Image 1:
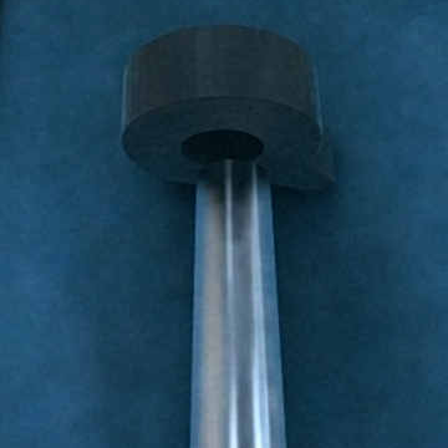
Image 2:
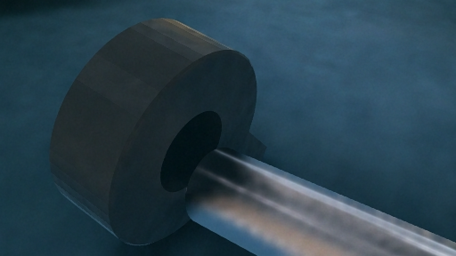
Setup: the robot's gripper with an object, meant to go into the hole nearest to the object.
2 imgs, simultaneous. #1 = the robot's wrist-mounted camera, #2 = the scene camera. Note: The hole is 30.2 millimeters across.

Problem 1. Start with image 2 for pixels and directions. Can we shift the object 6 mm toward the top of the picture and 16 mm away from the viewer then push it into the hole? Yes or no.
No. That move goes the wrong way. Tilt the object's back end 6° toward the bottom of the picture and 11° away from the viewer, pivoting on its leading end. Move the object 6 mm toward the top of the picture and 16 mm toward the viewer. Then guide it straight in.
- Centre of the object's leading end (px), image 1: [233, 180]
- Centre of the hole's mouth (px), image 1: [222, 149]
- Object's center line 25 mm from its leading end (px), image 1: [234, 237]
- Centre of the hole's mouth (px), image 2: [192, 152]
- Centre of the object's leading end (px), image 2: [213, 185]
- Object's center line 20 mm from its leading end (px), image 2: [258, 206]
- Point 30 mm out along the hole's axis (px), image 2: [266, 199]
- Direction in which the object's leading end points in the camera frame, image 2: [-0.76, -0.30, 0.58]
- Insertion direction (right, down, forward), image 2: [-0.78, -0.46, 0.43]
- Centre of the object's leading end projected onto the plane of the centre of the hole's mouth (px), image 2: [200, 176]
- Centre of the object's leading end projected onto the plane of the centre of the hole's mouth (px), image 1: [232, 166]
